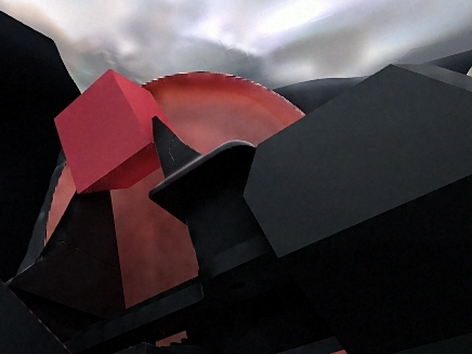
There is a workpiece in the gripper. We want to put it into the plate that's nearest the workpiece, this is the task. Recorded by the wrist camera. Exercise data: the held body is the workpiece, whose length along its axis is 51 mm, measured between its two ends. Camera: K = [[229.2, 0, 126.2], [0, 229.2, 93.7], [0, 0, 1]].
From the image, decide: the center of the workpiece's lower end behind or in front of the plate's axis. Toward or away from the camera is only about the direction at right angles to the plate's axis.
Behind
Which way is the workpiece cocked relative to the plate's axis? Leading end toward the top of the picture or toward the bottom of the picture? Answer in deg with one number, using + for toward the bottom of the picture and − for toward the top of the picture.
-15
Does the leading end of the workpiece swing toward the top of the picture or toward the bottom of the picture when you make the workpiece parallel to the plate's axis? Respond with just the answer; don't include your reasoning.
Down
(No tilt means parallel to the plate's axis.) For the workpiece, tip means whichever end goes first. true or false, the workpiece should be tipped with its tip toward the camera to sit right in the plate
true
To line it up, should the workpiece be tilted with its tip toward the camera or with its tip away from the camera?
Tilt it 14° with its tip toward the camera.
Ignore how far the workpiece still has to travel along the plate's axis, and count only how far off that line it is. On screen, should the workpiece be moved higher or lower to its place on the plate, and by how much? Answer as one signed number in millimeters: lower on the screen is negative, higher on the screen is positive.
-22.2 mm
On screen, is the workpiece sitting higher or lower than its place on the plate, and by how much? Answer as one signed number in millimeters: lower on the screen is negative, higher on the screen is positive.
+22.2 mm
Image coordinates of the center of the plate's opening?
(153, 189)
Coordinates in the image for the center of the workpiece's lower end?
(140, 138)
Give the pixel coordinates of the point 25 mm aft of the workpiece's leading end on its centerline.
(120, 134)
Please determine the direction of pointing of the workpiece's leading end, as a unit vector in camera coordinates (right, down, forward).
[0.53, 0.25, 0.81]
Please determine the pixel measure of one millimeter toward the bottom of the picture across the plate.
1.6
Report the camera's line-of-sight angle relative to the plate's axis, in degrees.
33
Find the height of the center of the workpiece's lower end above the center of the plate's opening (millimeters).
12.7
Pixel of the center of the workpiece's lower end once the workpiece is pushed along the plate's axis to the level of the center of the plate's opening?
(148, 145)
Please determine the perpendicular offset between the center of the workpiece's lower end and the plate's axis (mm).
32.8
